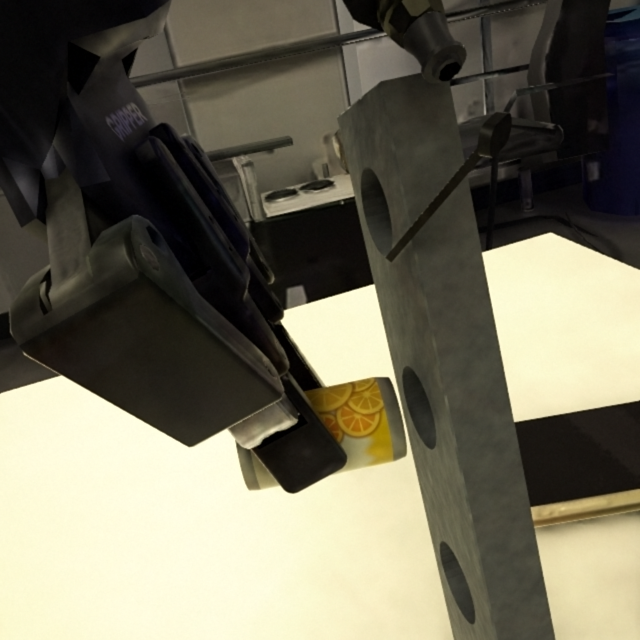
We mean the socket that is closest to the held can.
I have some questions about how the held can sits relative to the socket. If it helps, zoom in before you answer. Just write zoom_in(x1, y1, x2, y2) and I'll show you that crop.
zoom_in(210, 210, 540, 540)
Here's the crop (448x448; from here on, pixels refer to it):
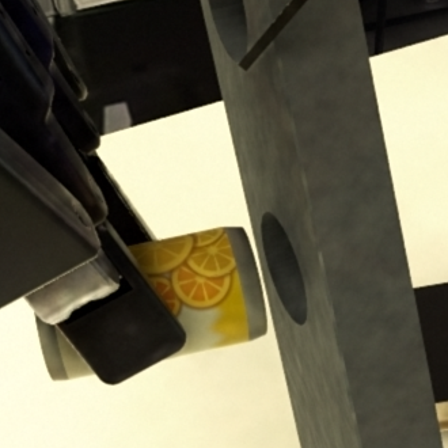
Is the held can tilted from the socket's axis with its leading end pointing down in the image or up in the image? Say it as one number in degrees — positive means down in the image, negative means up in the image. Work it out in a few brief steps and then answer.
Leading end at [253, 279]
50 mm back along its center line: [47, 323]
If it were straight, that would be at [49, 341]
The difference has a component of 18.4 px up in the image
At about 4.36 px/mm, that's 18.4 / 4.36 = 4.2 mm
Its back end leans asin(4.2 / 50) = 5° that way, so its leading end points down in the image
Final answer: 5
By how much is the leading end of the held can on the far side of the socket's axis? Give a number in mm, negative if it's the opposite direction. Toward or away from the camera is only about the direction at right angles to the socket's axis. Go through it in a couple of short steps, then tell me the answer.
Leading end at [253, 279], socket at [283, 268]
Gap along the axis ≈ 9.5 mm
Pushed straight in, it lands at [291, 268]
Its miss has a component of 7.4 px closer to the camera
Scale that way ≈ 1.07 px/mm
Offset = 7.4 / 1.07 = 6.9 mm
Final answer: -6.9
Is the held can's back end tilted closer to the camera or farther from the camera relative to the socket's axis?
Farther
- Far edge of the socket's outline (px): [269, 272]
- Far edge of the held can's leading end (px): [248, 282]
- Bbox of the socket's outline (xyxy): [261, 212, 307, 325]
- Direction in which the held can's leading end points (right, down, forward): [0.98, -0.20, 0.03]
